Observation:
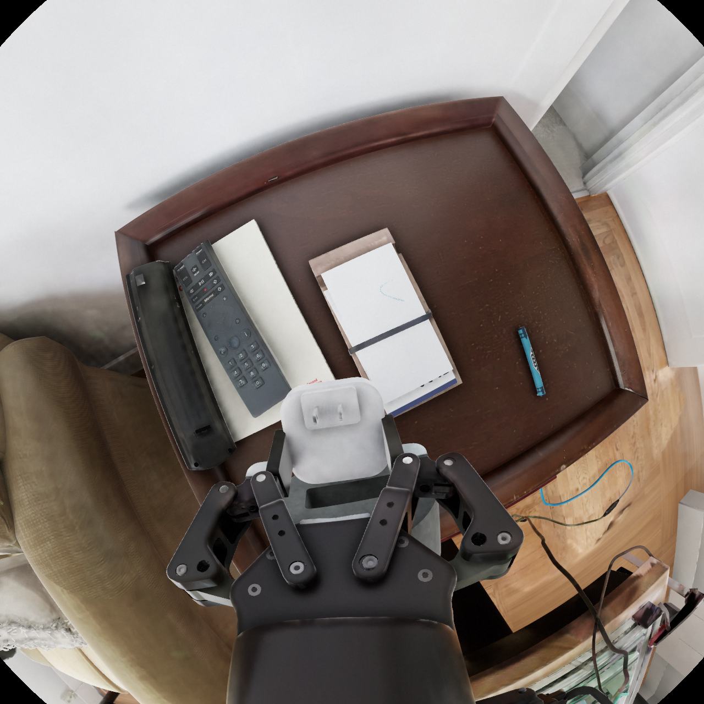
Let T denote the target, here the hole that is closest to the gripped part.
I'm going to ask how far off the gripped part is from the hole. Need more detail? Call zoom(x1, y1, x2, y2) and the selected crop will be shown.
zoom(260, 340, 440, 520)
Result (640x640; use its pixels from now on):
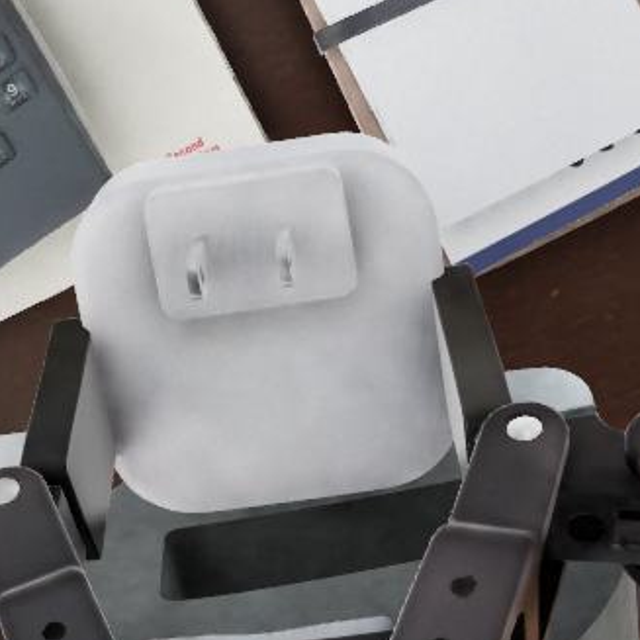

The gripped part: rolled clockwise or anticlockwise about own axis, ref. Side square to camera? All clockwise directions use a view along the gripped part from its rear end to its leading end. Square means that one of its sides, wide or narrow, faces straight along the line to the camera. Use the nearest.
Clockwise

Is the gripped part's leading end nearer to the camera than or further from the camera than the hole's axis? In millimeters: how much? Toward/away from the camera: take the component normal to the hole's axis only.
Further, 3 mm

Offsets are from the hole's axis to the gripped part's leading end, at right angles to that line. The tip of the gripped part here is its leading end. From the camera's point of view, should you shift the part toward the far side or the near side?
The near side

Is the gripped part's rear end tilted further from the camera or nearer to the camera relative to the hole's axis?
Further

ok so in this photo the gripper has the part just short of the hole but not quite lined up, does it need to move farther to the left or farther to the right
farther to the right

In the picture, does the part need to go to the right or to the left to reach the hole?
It needs to go to the right.

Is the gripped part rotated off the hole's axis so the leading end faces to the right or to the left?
Left

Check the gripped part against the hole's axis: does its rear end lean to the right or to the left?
Right
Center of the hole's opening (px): (330, 539)
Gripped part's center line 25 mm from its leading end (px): (271, 351)
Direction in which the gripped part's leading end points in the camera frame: [0.14, 0.98, 0.13]
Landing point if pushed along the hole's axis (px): (307, 534)
